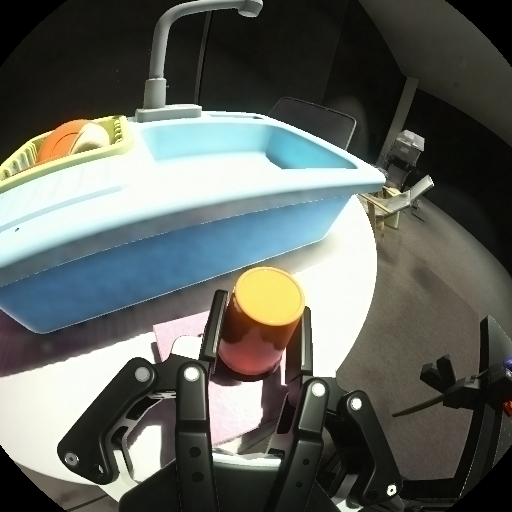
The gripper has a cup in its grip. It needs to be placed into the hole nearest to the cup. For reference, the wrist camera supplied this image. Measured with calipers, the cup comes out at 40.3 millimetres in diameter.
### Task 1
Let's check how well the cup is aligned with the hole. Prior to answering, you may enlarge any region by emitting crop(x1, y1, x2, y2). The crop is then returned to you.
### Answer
crop(180, 240, 330, 390)
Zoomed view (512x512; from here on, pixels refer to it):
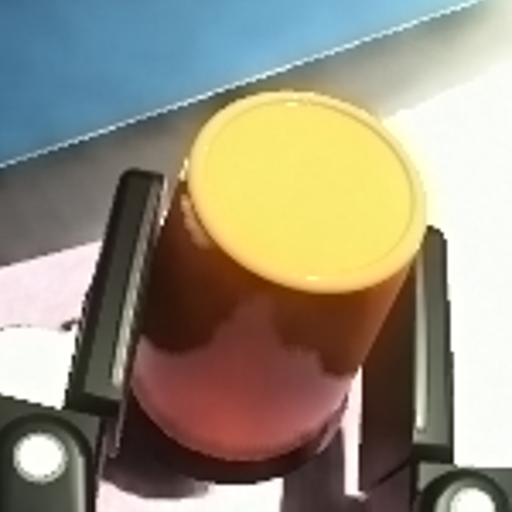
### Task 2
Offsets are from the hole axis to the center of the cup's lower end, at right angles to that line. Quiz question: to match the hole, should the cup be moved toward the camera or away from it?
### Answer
Toward it
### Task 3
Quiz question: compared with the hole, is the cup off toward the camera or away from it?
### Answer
Away from it
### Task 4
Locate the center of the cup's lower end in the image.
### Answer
[238, 354]
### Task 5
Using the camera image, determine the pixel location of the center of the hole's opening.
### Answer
[230, 367]
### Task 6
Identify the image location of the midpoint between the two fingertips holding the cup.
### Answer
[275, 227]
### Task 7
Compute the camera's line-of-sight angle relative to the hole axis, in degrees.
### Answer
23.2
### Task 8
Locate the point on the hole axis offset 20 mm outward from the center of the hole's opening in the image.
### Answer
[248, 320]
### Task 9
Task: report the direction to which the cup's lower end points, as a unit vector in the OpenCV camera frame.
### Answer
[-0.19, 0.72, 0.67]
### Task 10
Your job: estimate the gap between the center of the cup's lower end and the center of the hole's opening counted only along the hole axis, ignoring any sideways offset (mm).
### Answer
1.3
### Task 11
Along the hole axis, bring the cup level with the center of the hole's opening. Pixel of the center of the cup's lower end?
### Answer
[236, 356]
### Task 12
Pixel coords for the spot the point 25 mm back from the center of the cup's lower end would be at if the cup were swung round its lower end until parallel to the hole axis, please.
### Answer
[263, 291]
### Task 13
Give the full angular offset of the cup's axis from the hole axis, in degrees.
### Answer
1.4
